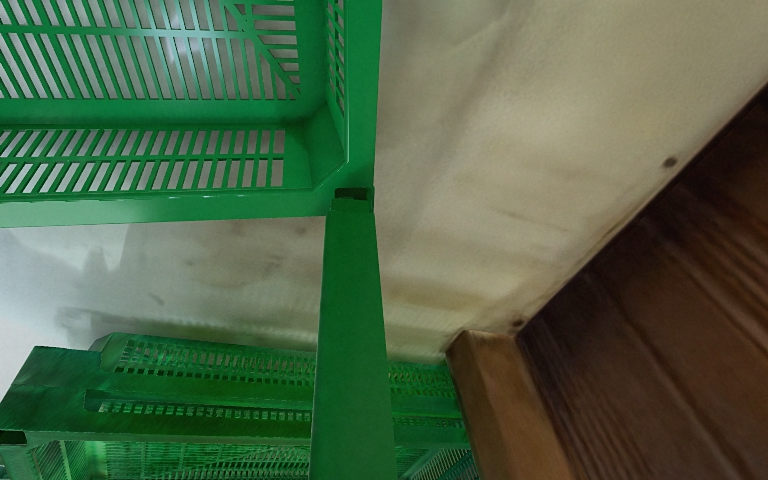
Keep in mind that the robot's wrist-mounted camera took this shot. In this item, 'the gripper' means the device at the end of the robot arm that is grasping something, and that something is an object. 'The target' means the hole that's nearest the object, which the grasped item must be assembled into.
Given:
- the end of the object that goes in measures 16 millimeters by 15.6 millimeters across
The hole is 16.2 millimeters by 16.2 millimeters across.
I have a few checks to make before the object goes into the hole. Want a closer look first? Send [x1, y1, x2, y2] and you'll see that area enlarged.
[250, 160, 430, 340]
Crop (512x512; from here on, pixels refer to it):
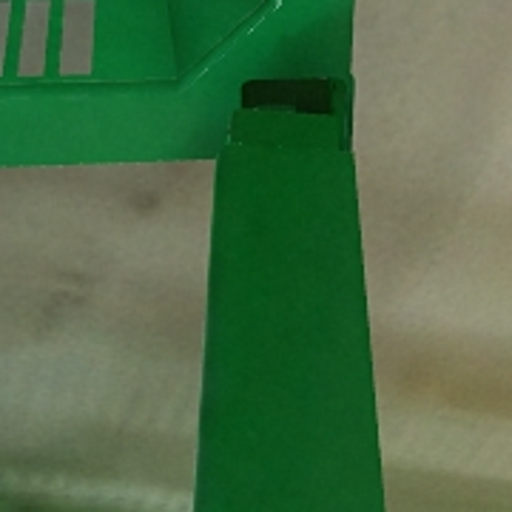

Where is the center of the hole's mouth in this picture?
[293, 122]

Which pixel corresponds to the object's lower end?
[279, 153]

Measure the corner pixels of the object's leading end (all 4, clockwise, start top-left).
[230, 106], [337, 114], [325, 197], [224, 190]

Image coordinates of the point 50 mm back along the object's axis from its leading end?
[281, 407]

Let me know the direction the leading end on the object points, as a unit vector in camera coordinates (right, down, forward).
[-0.07, -0.64, 0.76]

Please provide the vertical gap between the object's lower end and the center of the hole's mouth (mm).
8.8 mm

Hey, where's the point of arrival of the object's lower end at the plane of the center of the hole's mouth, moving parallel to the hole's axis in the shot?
[275, 119]

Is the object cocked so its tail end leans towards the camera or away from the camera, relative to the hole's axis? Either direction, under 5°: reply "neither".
neither

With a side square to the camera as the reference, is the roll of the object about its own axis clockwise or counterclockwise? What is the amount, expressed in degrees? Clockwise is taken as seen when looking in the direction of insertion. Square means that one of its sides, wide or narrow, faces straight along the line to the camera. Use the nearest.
Clockwise, 5°

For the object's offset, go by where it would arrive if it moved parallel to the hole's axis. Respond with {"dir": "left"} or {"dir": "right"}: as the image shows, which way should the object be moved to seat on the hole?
{"dir": "right"}
